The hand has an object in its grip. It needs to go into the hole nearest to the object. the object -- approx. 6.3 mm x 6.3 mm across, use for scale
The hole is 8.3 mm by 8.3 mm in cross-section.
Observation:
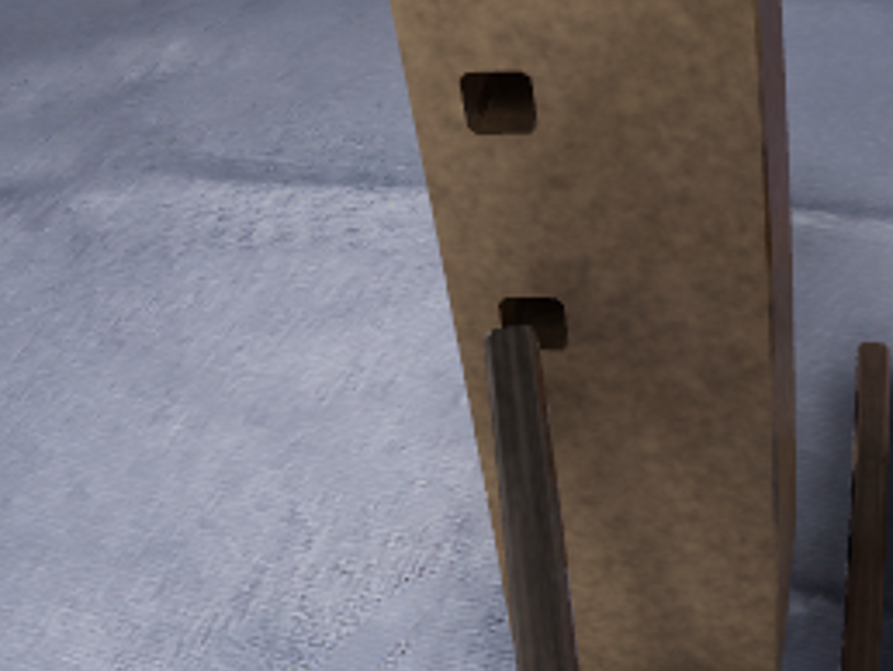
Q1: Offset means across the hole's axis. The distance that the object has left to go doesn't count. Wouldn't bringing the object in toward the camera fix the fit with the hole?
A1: No
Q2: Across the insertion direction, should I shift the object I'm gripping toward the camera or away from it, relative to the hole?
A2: I should shift it away from the camera.
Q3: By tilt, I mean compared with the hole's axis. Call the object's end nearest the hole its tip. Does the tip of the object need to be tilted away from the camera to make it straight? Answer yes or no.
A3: yes
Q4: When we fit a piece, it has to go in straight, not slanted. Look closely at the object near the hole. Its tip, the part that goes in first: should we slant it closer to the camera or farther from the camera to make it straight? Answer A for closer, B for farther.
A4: B
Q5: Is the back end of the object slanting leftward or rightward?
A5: It slants rightward.
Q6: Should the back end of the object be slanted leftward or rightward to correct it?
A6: It should be slanted leftward.
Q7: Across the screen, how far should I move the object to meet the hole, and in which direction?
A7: 2.2 mm to the right
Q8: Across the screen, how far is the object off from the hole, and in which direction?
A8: 2.2 mm to the left
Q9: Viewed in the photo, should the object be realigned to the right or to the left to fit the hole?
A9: Right
